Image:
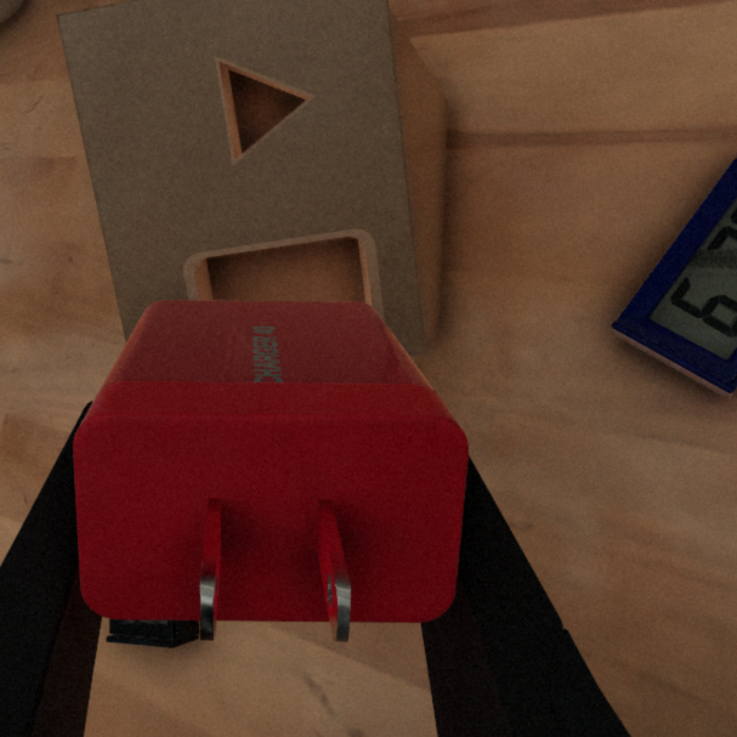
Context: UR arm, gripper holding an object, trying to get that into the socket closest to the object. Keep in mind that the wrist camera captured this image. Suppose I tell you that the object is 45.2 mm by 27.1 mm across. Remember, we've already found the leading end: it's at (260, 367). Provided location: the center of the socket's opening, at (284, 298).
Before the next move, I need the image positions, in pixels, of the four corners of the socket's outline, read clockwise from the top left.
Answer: (191, 260), (363, 234), (376, 336), (209, 358)

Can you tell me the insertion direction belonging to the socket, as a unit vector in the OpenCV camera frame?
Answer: [0.08, -0.25, 0.97]

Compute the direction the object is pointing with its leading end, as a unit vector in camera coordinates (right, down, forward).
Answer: [0.00, -0.24, 0.97]

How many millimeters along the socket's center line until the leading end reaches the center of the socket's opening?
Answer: Can't tell exactly when looking along the axis: about 44 to 64 mm. A look from the side would settle it.

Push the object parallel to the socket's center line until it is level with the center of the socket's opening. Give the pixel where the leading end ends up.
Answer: (271, 297)

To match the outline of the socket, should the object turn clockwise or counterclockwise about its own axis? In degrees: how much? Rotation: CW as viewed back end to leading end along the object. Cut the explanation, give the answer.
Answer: Counterclockwise, 10 degrees

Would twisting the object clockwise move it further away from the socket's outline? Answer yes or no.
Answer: Yes
